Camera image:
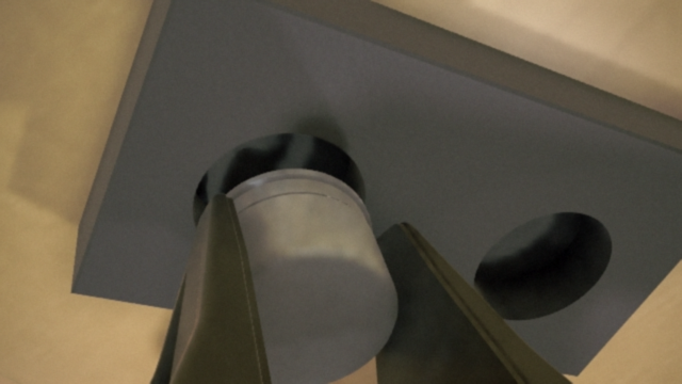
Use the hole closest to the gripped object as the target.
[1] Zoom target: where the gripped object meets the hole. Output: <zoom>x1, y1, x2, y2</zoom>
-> <zoom>70, 30, 410, 370</zoom>
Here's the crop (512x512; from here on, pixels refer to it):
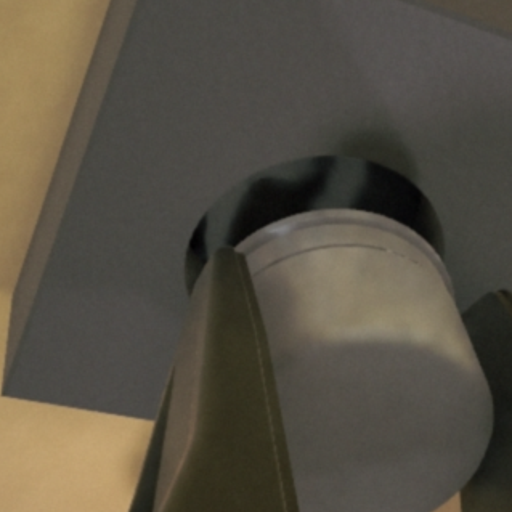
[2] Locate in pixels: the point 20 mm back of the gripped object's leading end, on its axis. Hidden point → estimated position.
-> [351, 425]
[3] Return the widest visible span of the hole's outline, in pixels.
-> 262 px
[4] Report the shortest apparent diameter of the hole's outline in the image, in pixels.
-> 203 px
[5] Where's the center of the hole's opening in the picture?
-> [317, 266]
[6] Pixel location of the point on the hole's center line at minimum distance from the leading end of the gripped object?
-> [324, 296]
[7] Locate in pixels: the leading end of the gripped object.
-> [327, 316]
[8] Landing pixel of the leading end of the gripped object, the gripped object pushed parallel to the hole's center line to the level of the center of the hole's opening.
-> [320, 286]
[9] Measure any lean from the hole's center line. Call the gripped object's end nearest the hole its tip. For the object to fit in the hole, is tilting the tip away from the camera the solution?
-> No
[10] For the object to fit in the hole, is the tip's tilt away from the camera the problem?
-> Yes
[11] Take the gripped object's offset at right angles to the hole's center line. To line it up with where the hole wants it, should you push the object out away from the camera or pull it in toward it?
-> Pull in
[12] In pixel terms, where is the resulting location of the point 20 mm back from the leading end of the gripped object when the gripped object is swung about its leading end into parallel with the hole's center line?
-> [354, 434]
